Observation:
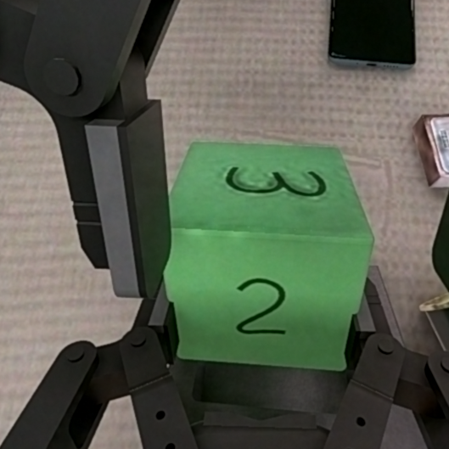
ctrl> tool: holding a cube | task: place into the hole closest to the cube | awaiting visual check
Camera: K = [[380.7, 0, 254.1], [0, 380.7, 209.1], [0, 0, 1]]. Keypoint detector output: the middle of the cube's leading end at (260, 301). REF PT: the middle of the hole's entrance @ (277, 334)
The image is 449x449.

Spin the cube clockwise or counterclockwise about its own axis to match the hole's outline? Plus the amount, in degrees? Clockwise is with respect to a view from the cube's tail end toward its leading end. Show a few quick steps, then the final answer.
Across its leading end, its midline runs from (189, 300) to (332, 303)
Matched to the hole, that would run from (189, 299) to (333, 304)
So it's rolled about 1° counterclockwise
Answer: Clockwise, 1°
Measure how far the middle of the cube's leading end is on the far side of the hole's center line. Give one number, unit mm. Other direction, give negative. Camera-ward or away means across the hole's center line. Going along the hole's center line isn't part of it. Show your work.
Leading end at (260, 301), hole at (277, 334)
Gap along the axis ≈ 15.7 mm
Pushed straight in, it lands at (260, 323)
Its miss has a component of 10.4 px away from the camera
Scale that way ≈ 1.6 px/mm
Offset = 10.4 / 1.6 = 6.5 mm
Answer: 6.5
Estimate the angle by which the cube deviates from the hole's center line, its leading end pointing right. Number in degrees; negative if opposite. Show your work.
Leading end at (260, 301)
50 mm back along its center line: (263, 217)
If it were straight, that would be at (262, 218)
The difference has a component of 0.5 px right
At about 2.38 px/mm, that's 0.5 / 2.38 = 0.2 mm
Its tail end leans asin(0.2 / 50) = 0° that way
Answer: 0
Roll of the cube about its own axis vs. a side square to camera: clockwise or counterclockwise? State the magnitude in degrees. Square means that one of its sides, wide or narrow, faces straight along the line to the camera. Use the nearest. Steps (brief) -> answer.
Across its leading end, its midline runs from (189, 300) to (332, 303)
Square to the camera, that would run from (189, 299) to (333, 304)
So it's rolled about 0°
Answer: 0°
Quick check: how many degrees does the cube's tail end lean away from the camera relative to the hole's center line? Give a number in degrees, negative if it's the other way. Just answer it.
1
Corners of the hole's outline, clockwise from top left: (212, 277), (340, 281), (368, 415), (189, 408)
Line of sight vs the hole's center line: 38°
